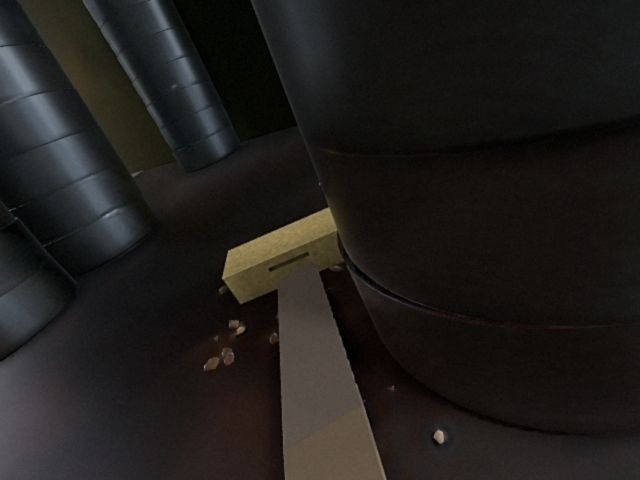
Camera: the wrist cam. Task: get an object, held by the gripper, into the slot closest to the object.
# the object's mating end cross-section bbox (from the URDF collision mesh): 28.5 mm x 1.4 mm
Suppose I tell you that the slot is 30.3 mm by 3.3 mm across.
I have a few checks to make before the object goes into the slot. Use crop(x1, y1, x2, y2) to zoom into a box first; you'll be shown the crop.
crop(180, 220, 390, 430)
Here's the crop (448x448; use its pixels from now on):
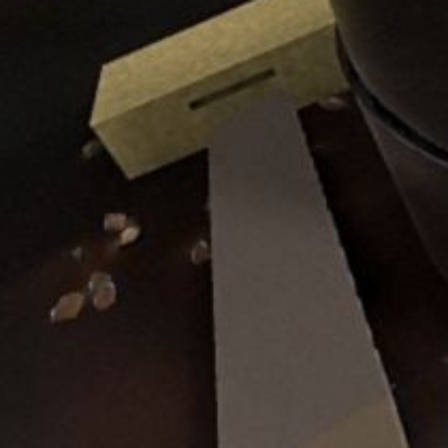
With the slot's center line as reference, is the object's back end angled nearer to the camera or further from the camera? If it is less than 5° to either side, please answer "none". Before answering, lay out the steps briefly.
If it were straight, the object would be seen about 34° from end-on
It's seen about 27° from end-on
Its back end leans 34 - 27 = 7° nearer to the camera, so its leading end points further from the camera
So: nearer
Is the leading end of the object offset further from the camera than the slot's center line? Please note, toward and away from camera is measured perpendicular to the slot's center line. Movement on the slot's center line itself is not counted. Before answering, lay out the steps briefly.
Leading end at (247, 107), slot at (232, 89)
Gap along the axis ≈ 17.2 mm
Pushed straight in, it lands at (243, 77)
Its miss has a component of 10.1 px nearer to the camera
Scale that way ≈ 2.62 px/mm
Offset = 10.1 / 2.62 = 3.9 mm
So: no
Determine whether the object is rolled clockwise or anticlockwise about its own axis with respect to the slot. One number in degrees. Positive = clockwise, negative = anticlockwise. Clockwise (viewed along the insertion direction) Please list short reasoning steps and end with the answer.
Across its leading end, its midline runs from (216, 126) to (278, 87)
Matched to the slot, that would run from (213, 122) to (280, 91)
So it's rolled about 8° anticlockwise
So: -8
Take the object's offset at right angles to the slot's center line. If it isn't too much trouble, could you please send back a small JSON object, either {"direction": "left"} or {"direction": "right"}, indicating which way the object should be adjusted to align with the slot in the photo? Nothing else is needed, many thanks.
{"direction": "left"}
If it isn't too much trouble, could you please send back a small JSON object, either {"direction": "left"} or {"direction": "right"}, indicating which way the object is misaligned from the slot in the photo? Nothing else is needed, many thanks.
{"direction": "right"}
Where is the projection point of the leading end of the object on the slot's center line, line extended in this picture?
(235, 119)
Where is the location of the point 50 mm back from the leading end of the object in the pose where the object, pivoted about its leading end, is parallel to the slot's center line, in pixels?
(261, 222)
